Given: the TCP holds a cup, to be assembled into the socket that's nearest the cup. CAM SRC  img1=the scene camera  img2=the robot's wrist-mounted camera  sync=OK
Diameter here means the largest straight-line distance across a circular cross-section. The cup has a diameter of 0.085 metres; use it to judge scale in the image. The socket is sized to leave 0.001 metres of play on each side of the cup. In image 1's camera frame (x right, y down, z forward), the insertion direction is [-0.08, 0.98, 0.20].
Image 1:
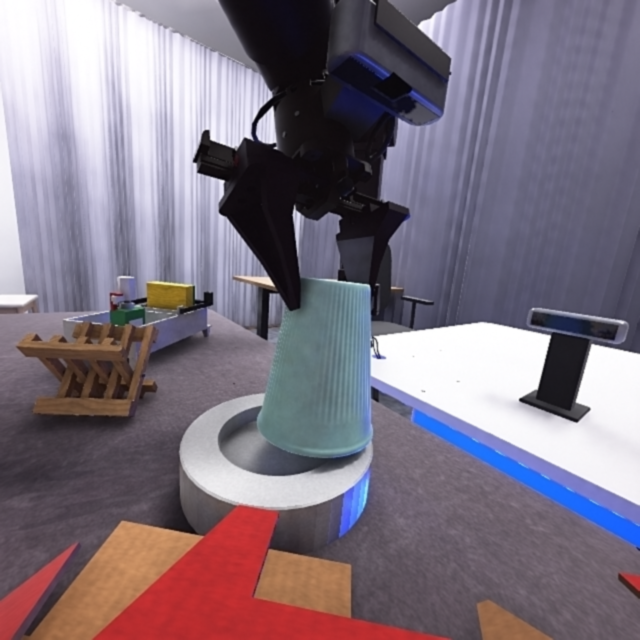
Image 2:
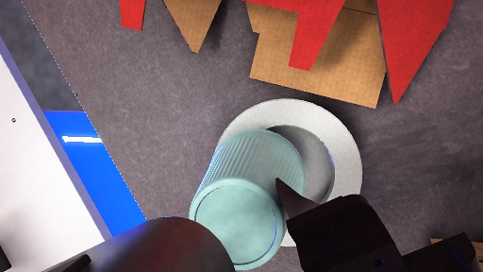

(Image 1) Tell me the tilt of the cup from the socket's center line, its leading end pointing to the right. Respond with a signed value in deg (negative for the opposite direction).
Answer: -1.7
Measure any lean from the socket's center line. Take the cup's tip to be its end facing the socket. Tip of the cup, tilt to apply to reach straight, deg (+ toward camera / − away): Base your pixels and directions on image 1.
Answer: -4.3°
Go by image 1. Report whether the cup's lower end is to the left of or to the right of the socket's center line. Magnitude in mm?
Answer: Right, 25 mm
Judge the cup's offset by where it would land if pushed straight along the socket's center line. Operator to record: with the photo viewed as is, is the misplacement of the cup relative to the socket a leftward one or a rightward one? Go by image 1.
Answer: Rightward
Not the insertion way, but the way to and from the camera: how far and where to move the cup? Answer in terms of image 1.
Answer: 4 mm closer to the camera
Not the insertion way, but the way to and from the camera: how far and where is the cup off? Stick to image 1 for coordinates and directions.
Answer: 4 mm too far from the camera
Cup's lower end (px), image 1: (314, 424)
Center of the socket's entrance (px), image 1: (280, 433)
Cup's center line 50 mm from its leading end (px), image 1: (322, 359)
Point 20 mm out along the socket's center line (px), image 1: (282, 407)
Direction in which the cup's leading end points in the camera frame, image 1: [-0.11, 0.99, 0.12]
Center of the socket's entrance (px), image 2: (284, 173)
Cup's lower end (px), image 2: (256, 176)
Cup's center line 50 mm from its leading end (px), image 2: (248, 194)
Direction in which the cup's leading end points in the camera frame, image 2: [0.16, -0.13, 0.98]
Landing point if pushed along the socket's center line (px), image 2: (257, 175)
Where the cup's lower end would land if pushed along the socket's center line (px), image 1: (314, 431)
